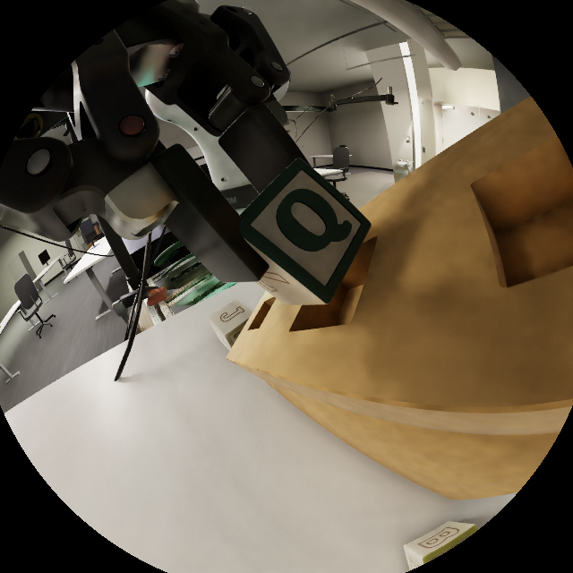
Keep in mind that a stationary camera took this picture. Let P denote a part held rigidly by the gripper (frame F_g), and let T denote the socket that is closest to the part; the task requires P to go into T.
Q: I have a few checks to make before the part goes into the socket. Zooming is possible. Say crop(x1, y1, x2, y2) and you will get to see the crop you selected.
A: crop(220, 170, 420, 370)
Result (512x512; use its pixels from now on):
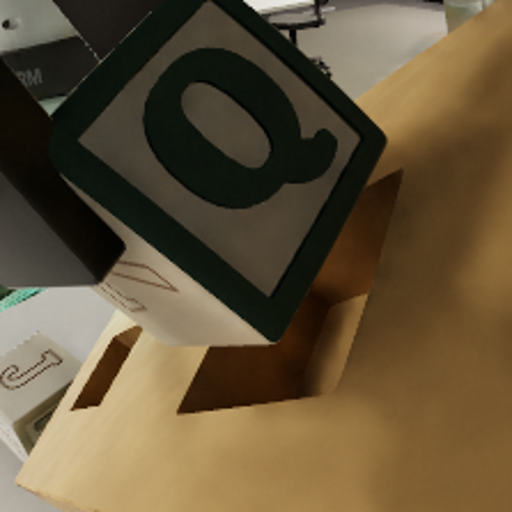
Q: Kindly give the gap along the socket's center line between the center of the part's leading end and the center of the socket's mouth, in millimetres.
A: 5 mm
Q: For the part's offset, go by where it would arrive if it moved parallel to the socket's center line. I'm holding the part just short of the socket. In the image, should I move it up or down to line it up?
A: down
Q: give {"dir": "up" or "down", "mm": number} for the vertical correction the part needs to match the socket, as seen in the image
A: {"dir": "down", "mm": 3}
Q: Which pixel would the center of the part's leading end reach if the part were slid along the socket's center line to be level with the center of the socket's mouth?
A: [302, 277]
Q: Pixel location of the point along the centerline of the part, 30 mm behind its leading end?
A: [88, 99]
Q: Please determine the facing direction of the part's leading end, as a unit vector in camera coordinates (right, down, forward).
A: [0.77, 0.60, 0.23]
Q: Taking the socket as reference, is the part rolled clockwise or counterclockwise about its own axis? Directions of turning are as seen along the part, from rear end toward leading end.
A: clockwise
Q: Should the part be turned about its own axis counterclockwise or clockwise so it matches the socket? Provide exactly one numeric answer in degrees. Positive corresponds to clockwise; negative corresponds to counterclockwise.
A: -11.1
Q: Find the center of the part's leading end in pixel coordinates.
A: [272, 252]
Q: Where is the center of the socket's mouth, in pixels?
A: [286, 298]
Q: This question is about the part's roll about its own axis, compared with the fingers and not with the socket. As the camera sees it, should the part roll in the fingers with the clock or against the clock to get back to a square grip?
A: against the clock
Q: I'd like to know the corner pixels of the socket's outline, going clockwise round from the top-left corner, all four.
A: [258, 246], [405, 165], [334, 393], [173, 416]
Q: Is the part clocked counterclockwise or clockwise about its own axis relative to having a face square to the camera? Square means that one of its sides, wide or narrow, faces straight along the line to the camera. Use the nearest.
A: counterclockwise
